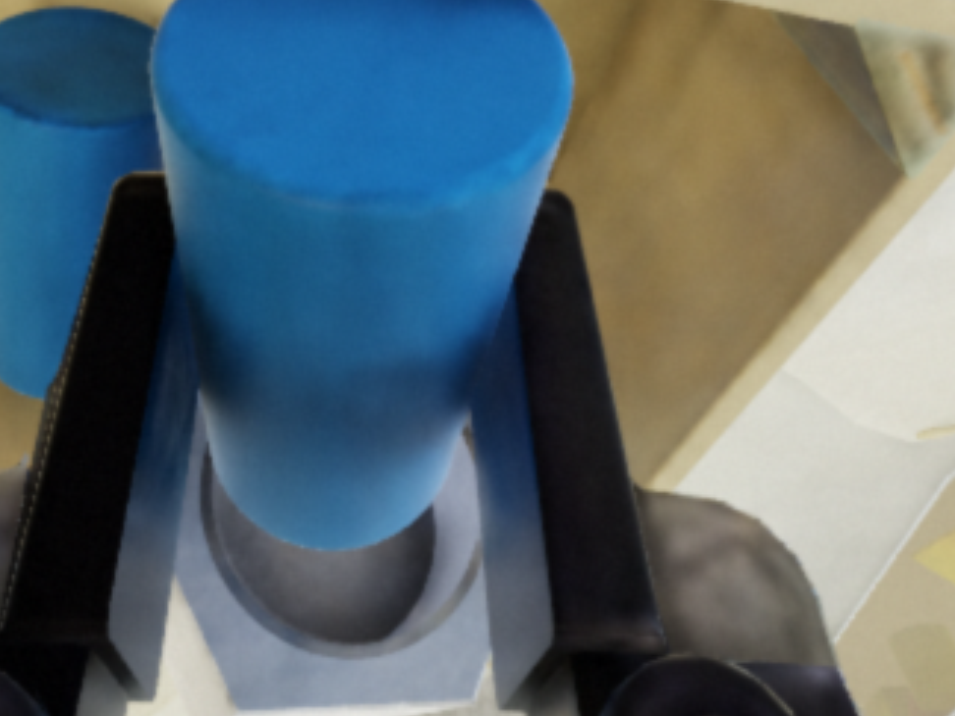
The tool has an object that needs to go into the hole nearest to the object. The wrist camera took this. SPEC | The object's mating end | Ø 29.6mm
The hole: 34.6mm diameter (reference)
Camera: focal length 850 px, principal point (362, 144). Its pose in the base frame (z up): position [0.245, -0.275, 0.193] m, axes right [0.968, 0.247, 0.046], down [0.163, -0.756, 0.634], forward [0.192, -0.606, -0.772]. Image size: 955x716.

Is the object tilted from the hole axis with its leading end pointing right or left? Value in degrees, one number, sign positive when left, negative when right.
-11
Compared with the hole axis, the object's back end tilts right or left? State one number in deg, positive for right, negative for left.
-11
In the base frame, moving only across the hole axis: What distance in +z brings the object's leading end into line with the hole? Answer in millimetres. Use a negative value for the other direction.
4.7
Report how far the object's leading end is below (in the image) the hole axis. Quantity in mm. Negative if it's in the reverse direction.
-4.9
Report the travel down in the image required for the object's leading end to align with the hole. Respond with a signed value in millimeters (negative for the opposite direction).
4.9
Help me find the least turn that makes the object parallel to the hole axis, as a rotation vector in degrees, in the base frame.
[7, 3, -11]
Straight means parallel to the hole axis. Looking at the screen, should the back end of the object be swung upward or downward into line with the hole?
downward
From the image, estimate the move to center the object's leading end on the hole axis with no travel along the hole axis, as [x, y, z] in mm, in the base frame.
[4.2, -1.2, 4.7]
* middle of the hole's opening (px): (350, 486)
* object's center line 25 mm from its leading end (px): (341, 312)
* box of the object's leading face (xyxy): [209, 319, 454, 553]
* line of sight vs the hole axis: 20 deg
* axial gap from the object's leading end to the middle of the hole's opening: 7.8 mm
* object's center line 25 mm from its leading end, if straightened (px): (389, 343)
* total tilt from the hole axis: 13 deg
